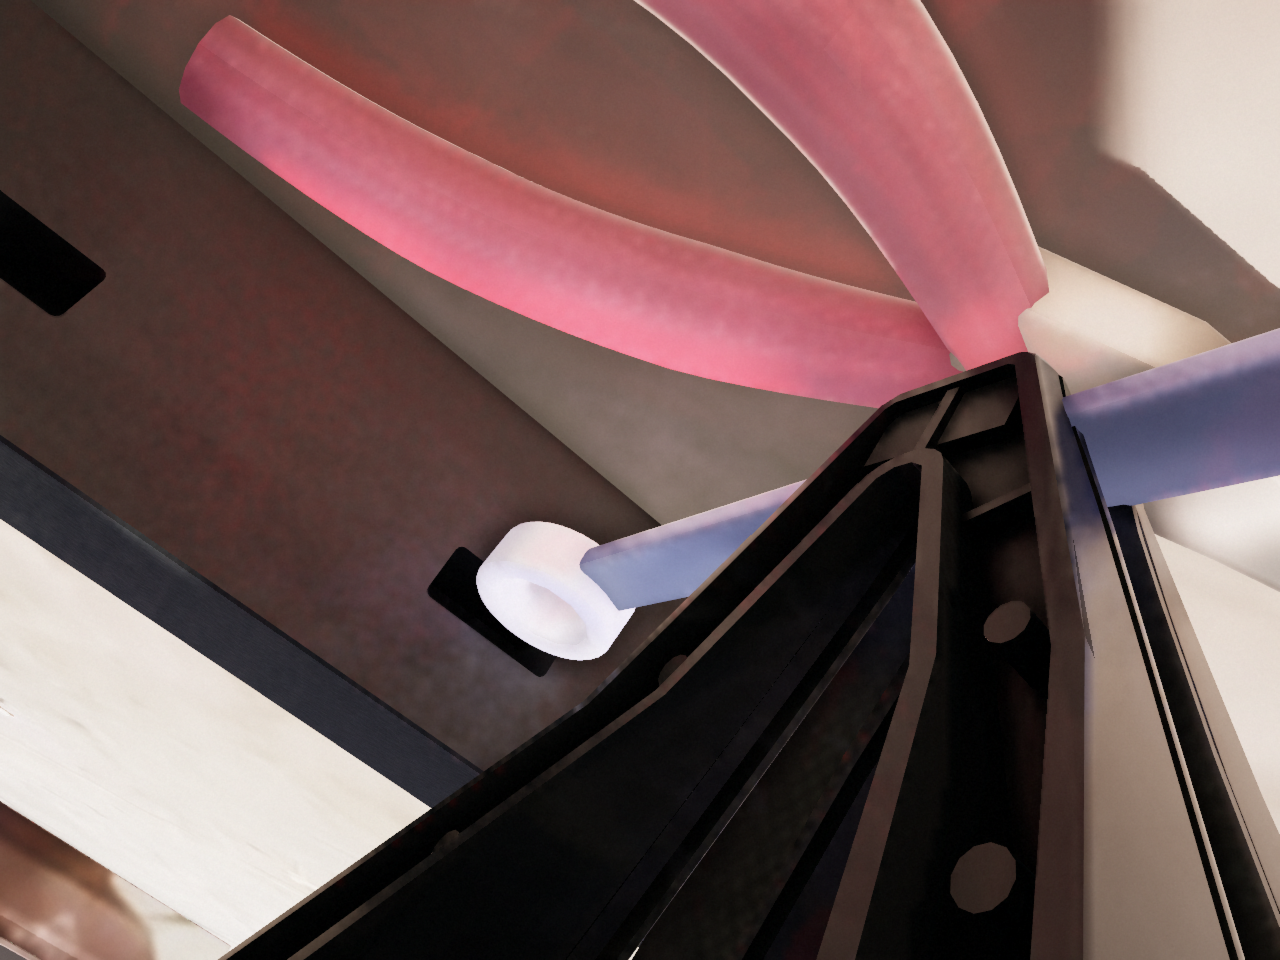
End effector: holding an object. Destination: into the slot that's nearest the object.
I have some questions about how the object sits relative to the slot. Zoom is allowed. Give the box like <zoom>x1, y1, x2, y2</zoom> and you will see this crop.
<zoom>290, 320, 780, 810</zoom>
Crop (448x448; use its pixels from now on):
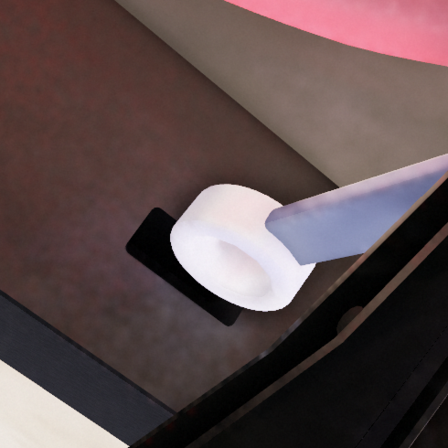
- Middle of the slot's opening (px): (193, 267)
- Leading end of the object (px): (205, 259)
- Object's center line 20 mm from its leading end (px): (297, 235)
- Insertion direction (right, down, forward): [-0.54, 0.27, 0.80]
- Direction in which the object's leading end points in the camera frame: [-0.62, 0.23, 0.75]
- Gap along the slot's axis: 4 mm
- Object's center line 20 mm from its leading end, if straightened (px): (283, 228)
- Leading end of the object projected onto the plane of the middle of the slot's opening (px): (193, 264)
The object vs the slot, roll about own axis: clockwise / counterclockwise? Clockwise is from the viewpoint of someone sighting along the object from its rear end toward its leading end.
Clockwise
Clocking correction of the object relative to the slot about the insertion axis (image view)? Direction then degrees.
CCW 2.2 deg
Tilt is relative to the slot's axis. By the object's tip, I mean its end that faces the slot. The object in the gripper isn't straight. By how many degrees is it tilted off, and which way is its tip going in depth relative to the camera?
4.4°, tip toward the camera
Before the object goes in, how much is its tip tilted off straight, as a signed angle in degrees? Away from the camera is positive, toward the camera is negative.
-4.4°
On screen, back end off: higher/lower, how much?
Lower, 3.9°
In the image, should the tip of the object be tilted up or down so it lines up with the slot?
down
